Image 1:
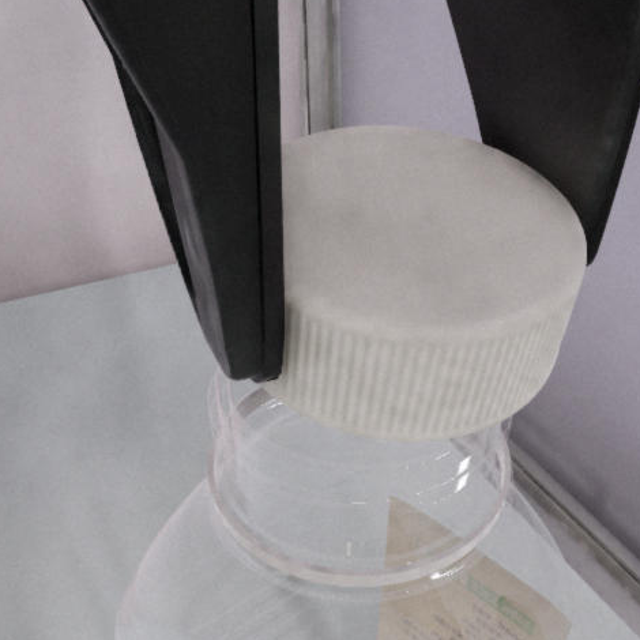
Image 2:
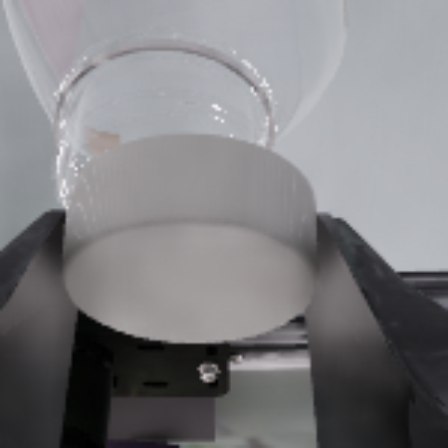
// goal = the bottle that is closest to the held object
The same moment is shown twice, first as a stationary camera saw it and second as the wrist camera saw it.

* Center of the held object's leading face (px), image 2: (191, 210)
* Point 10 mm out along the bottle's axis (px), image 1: (363, 300)
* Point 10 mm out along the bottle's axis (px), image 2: (157, 235)
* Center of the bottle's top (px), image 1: (361, 367)
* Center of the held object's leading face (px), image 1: (395, 308)
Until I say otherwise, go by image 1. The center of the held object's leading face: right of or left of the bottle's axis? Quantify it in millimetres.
4.0 mm right
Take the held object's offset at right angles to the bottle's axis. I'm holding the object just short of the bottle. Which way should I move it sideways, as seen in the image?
Left.
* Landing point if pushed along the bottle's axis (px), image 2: (192, 186)
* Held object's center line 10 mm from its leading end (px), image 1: (404, 246)
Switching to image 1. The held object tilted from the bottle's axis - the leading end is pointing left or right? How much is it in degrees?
4.7° left
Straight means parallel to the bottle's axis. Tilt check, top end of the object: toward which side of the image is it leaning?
Right
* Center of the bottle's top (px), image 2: (160, 193)
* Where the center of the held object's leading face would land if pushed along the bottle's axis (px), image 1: (393, 347)
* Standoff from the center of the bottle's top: 6.0 mm
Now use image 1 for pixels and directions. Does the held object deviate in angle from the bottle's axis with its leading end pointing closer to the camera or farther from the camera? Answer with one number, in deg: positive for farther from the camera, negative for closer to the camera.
9.2
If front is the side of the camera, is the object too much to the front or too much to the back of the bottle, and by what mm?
Too much to the back, 4.6 mm.
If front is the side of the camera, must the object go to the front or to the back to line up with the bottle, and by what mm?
To the front, 4.6 mm.
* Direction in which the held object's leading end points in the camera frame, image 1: [-0.02, 0.82, 0.57]
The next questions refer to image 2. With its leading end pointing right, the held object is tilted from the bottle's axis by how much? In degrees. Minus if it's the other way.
0.0
